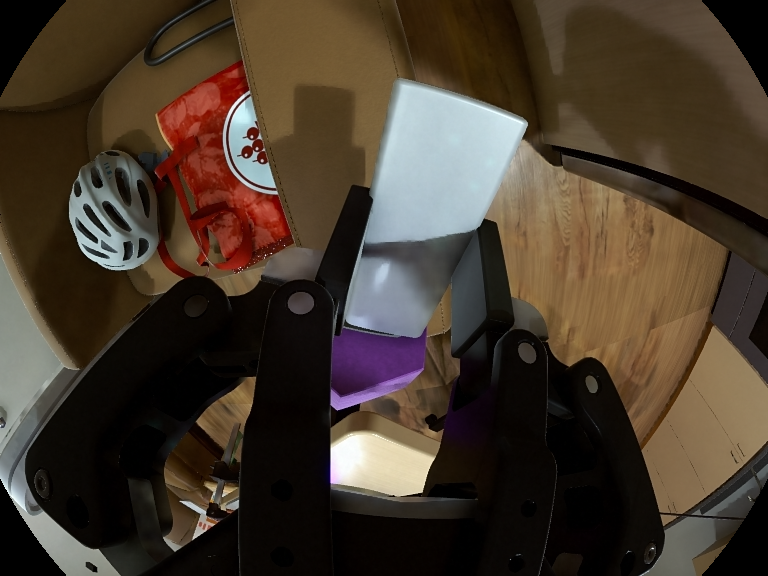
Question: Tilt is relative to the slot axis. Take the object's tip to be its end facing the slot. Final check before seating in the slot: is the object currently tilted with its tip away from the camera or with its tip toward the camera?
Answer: It is tilted with its tip 7.0° toward the camera.
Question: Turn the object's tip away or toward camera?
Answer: away
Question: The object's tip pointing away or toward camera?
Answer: toward
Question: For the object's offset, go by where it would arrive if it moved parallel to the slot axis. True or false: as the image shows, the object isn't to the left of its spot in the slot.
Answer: True
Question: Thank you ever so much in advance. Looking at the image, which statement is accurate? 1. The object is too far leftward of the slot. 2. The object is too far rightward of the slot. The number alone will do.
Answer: 2
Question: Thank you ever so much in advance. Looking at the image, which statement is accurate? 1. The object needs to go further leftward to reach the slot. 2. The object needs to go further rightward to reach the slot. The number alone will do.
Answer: 1
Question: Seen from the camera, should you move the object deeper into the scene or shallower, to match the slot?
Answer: Deeper
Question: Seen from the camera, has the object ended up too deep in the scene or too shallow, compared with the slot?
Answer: Too shallow
